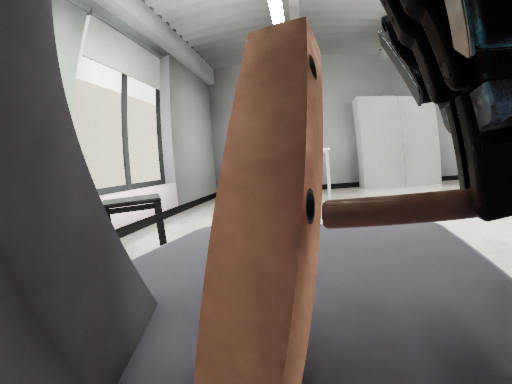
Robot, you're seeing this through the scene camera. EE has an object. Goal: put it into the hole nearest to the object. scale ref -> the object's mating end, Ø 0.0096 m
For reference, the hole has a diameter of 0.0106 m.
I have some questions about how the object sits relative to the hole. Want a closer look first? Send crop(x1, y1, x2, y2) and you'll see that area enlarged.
crop(280, 150, 420, 290)
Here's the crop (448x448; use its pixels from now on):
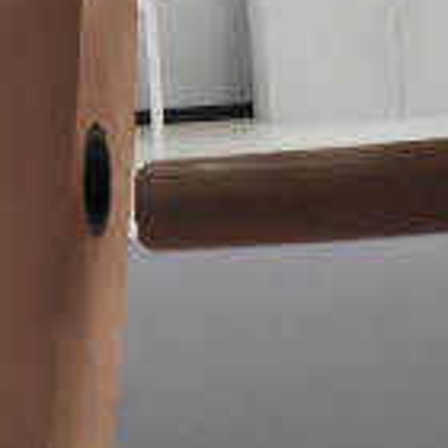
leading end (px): (140, 207)
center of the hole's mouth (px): (97, 180)
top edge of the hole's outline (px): (97, 132)
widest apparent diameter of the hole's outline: 95 px
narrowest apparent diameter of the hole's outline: 25 px
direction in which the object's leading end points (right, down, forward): [-0.90, 0.08, 0.42]
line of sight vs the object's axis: 80°
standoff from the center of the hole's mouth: 5.7 mm
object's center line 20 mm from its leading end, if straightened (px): (333, 205)
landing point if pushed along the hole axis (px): (87, 207)
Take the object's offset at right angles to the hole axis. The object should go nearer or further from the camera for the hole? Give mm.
Further, 4.0 mm.
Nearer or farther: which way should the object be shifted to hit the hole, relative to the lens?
Farther
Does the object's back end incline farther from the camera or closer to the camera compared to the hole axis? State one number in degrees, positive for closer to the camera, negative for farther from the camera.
-3
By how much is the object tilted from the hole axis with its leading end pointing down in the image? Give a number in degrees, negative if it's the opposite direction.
3
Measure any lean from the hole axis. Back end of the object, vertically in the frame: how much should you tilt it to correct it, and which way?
3°, down
